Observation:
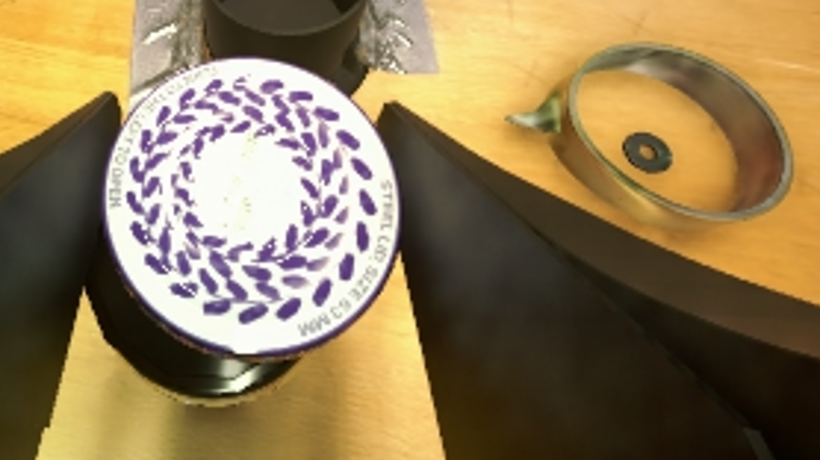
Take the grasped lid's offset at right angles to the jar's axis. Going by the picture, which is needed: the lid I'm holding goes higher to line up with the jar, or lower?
lower
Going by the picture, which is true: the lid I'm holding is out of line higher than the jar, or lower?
higher
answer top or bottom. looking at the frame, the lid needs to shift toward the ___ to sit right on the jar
bottom
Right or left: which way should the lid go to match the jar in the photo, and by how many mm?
Left, 10.6 mm
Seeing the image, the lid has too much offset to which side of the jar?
The right
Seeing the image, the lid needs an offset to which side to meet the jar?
The left
